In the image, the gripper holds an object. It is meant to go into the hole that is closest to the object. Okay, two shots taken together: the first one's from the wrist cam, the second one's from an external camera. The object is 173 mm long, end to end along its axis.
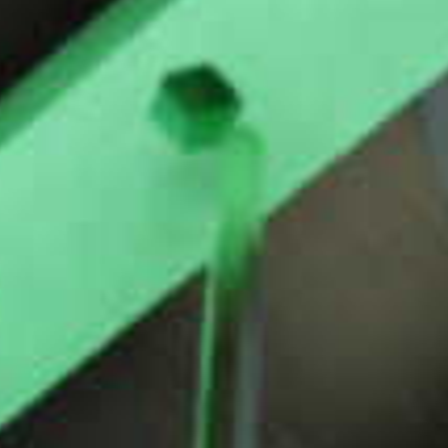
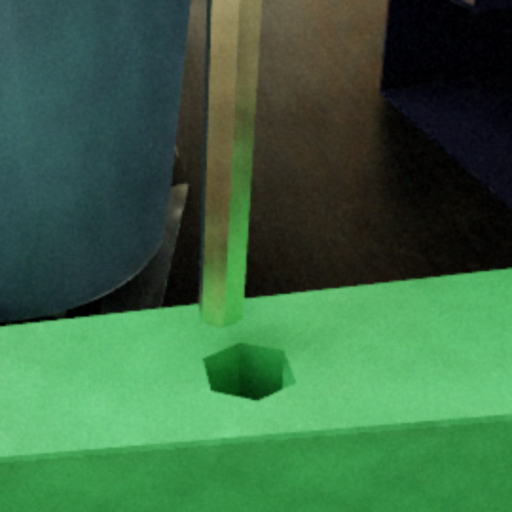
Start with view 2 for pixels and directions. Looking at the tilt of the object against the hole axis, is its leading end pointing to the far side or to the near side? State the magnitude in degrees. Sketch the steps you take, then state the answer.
Leading end at (219, 320)
20 mm back along its center line: (230, 130)
If it were straight, that would be at (214, 136)
The difference has a component of 4.8 px to the far side
At about 4.58 px/mm, that's 4.8 / 4.58 = 1.0 mm
Its tail end leans asin(1.0 / 20) = 3° that way, so its leading end points to the near side
=> Near side, 3°
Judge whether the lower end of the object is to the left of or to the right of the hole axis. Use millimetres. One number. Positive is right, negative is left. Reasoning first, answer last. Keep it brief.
Leading end at (219, 320), hole at (248, 370)
Gap along the axis ≈ 3.1 mm
Pushed straight in, it lands at (220, 344)
Its miss has a component of 27.1 px left
Scale that way ≈ 10.32 px/mm
Offset = 27.1 / 10.32 = 2.6 mm
=> -2.6
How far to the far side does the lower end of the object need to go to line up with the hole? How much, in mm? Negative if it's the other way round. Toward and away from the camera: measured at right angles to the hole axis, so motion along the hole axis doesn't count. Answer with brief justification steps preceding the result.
View 2: leading end at (219, 320), hole at (248, 370)
View 1: leading end at (242, 141), hole at (196, 108)
Let g be the gap along the axis, d the offset away from view 2's camera, and s the offset to the right in view 2
s ≈ -2.6 mm
In view 2 it looks 5.1 mm out along the axis: 0.77 g + 0.64 d + 0.01 s = 5.1
In view 1 it looks 4.8 mm across the axis (right is positive): 0.63 d - 0.77 s = 4.8
Solving: g = 3.0 mm, d = 4.4 mm
=> -4.4
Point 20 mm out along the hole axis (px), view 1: (186, 172)
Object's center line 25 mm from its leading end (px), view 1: (226, 250)
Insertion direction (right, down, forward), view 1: [0.06, -0.35, 0.93]
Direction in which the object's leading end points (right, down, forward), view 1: [0.09, -0.42, 0.90]
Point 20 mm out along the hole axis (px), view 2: (247, 188)
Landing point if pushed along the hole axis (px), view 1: (243, 131)
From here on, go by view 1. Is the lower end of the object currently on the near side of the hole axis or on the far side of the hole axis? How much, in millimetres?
Far side, 1.8 mm
